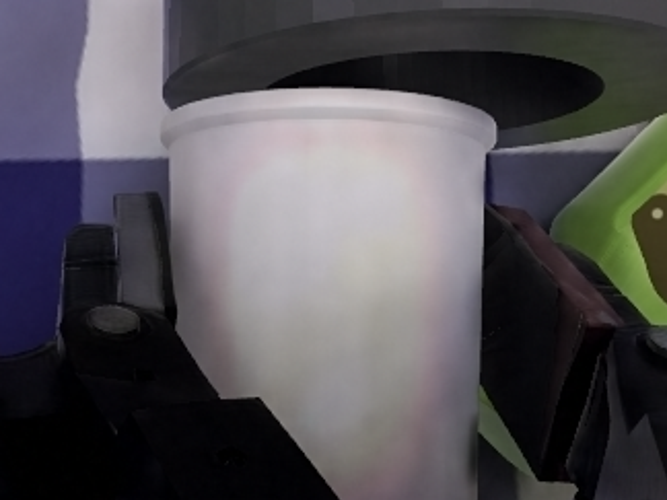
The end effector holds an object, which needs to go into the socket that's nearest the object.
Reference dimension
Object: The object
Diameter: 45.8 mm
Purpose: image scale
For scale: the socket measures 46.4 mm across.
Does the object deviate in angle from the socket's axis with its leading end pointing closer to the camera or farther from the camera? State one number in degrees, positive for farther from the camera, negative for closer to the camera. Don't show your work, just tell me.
-1.0
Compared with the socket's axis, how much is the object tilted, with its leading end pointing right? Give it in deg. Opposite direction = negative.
1.4
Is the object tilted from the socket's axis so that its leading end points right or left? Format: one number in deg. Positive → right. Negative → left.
1.4
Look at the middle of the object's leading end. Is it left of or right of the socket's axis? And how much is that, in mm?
13.8 mm left
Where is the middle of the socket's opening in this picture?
(424, 100)
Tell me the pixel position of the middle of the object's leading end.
(323, 127)
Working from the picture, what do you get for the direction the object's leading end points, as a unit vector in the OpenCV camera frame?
[0.05, -0.98, 0.19]
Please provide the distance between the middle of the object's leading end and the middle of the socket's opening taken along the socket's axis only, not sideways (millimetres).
4.2
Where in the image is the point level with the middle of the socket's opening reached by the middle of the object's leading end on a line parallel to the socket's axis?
(322, 98)
